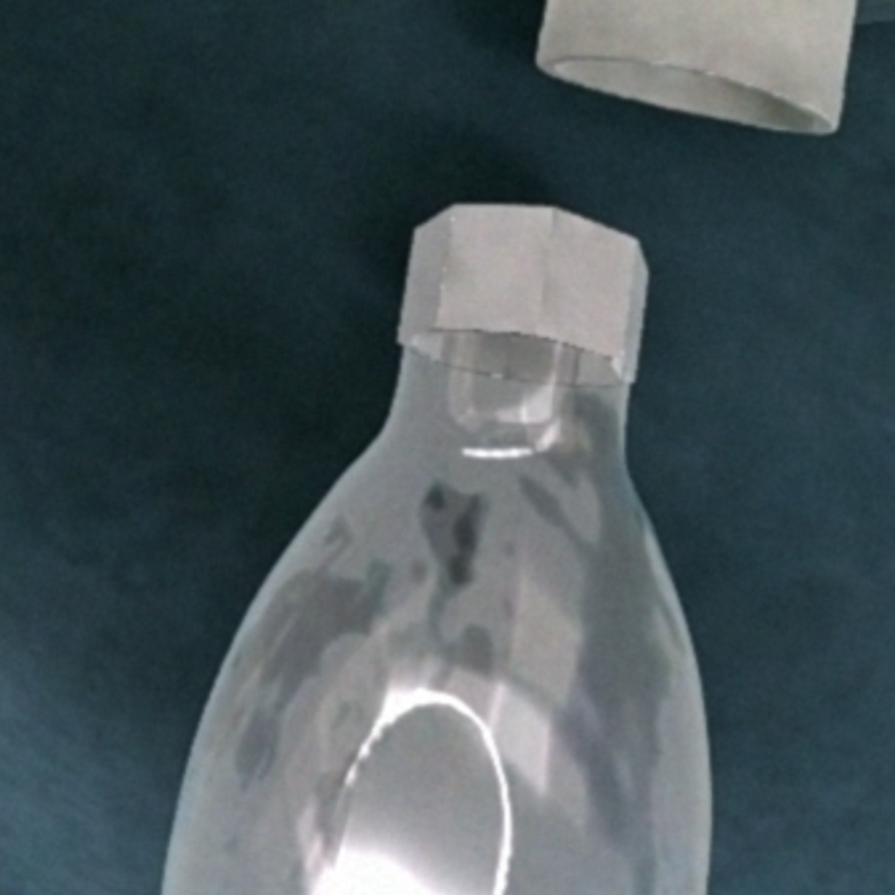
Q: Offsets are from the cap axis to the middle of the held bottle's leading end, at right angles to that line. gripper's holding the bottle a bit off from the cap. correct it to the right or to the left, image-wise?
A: to the right
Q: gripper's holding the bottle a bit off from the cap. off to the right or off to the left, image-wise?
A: to the left
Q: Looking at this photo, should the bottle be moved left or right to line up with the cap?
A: It should be moved right.
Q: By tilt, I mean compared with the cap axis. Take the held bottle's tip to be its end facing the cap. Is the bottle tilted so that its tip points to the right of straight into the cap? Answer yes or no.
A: no
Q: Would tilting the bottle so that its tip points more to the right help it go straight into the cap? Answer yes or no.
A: yes
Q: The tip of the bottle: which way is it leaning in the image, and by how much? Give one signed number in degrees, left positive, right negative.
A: 2.3°
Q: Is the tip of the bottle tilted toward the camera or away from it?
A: away
